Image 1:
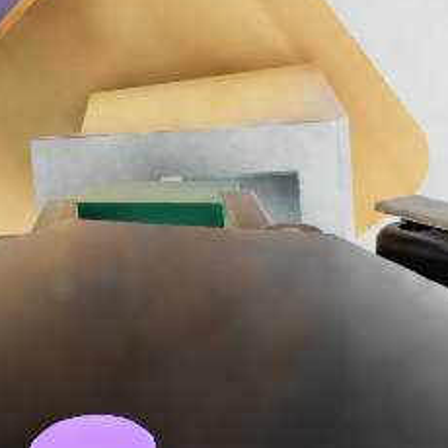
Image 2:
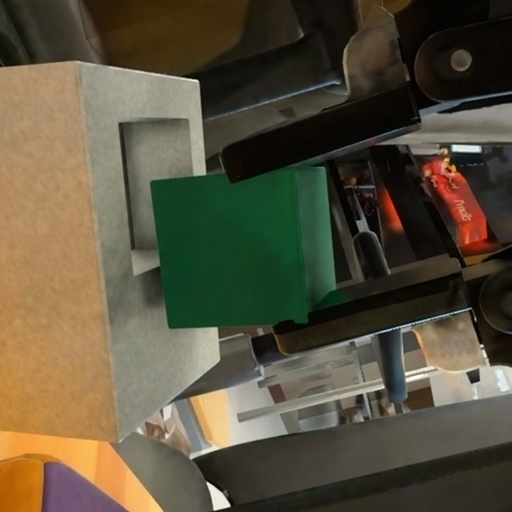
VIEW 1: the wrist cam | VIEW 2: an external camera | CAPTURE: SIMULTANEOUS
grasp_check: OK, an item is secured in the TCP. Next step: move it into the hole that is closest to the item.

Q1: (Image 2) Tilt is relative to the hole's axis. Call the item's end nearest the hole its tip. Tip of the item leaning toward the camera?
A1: Yes

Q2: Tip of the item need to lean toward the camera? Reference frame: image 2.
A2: No

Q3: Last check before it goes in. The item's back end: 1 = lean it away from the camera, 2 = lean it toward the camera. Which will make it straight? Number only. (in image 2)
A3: 2

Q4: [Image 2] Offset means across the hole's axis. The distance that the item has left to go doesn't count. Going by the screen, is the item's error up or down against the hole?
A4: The error is down on the screen.

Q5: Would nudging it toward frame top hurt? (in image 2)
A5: No

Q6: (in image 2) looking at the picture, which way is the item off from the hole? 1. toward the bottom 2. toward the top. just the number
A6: 1

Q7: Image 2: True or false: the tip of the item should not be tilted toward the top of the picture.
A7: False

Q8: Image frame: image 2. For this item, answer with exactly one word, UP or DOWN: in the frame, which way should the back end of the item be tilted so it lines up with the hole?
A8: DOWN

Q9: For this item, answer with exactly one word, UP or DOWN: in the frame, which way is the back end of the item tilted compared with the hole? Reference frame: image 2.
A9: UP

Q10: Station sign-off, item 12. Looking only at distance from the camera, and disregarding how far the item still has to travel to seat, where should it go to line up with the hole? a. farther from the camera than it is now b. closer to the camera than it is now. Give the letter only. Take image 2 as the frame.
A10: b

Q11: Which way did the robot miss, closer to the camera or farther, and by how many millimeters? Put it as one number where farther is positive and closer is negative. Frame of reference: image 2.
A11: +1.2 mm

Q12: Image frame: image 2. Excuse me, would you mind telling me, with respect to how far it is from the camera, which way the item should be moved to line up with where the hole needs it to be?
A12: Nearer the camera

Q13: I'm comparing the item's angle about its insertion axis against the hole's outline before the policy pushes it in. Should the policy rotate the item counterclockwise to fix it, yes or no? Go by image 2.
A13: Yes.

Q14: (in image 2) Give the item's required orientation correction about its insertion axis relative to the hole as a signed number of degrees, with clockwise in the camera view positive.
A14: -3.3°

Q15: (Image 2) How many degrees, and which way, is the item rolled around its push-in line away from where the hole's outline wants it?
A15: 3.3° clockwise.
